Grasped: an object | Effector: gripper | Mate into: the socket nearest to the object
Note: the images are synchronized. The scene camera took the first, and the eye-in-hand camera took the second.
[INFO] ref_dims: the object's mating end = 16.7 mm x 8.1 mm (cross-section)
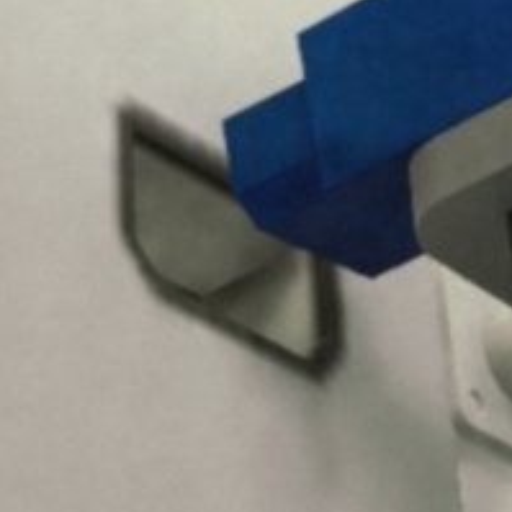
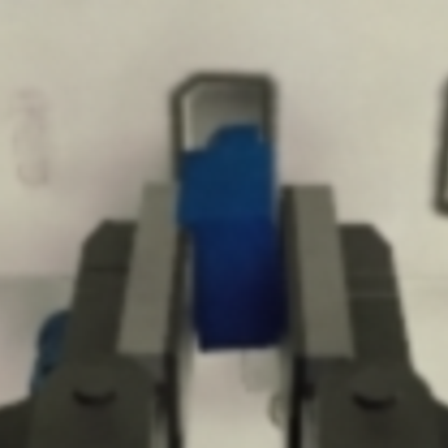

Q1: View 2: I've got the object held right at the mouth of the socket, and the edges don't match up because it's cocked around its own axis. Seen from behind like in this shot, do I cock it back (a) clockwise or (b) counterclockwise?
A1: a
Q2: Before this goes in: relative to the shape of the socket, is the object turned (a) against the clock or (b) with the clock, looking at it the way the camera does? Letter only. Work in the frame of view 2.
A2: a
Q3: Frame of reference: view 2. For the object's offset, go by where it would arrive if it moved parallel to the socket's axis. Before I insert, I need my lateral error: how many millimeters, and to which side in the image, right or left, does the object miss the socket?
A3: 2 mm, right
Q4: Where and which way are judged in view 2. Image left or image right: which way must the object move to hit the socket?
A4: Image left
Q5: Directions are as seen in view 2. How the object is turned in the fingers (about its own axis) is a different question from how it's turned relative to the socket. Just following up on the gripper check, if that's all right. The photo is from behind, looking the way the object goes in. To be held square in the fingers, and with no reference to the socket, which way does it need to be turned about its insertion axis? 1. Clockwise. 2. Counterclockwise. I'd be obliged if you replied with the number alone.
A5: 1
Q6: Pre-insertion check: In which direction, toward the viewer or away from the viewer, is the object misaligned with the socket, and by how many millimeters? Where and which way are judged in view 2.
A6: Away from the viewer, 2 mm
